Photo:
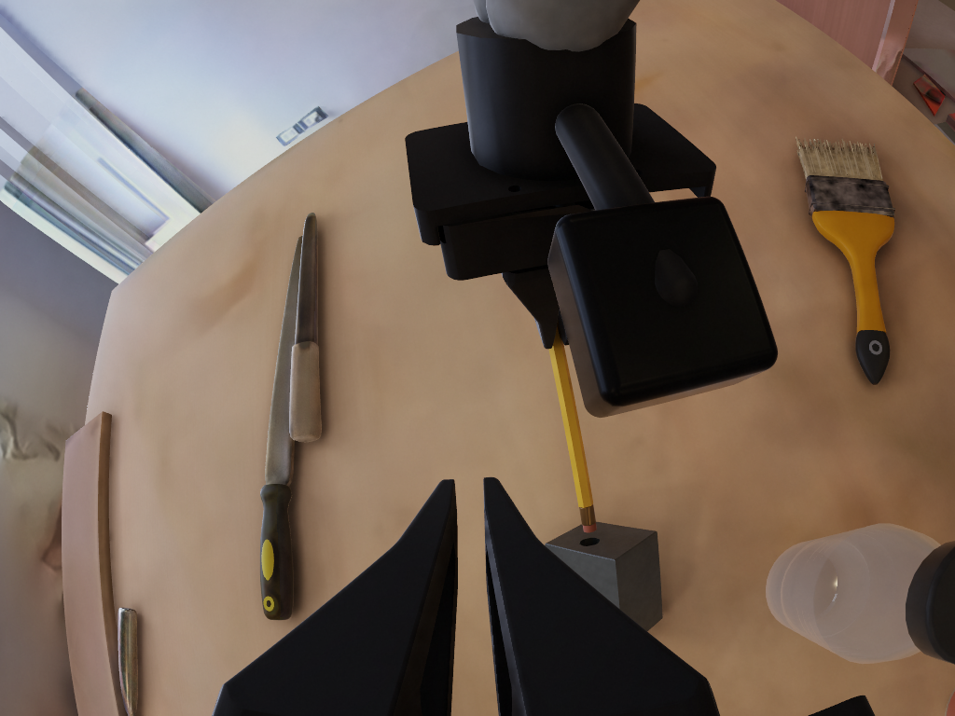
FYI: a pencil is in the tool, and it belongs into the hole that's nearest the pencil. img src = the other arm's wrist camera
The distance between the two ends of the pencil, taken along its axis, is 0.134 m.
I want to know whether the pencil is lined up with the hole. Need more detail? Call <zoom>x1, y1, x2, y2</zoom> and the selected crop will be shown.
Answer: <zoom>550, 480, 650, 580</zoom>
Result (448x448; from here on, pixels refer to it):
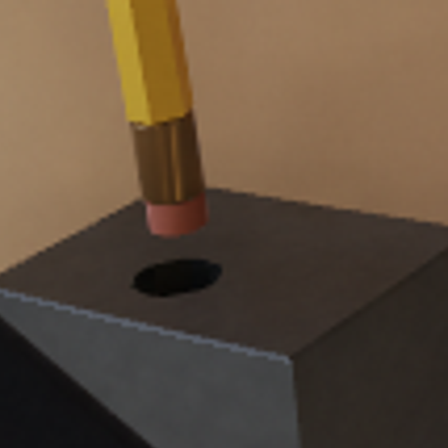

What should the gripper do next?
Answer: Move the pencil 1.7 mm farther from the camera. Then slide it straight in.
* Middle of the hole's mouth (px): (176, 277)
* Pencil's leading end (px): (179, 225)
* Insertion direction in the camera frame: [0.17, 0.99, 0.00]
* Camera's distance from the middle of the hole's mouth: 26.3 cm
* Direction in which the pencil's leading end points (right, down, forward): [0.20, 0.98, -0.01]

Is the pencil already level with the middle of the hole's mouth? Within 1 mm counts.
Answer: No
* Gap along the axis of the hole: 7.1 mm
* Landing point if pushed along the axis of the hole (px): (186, 281)
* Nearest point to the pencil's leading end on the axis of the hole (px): (169, 221)
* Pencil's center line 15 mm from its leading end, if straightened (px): (164, 104)
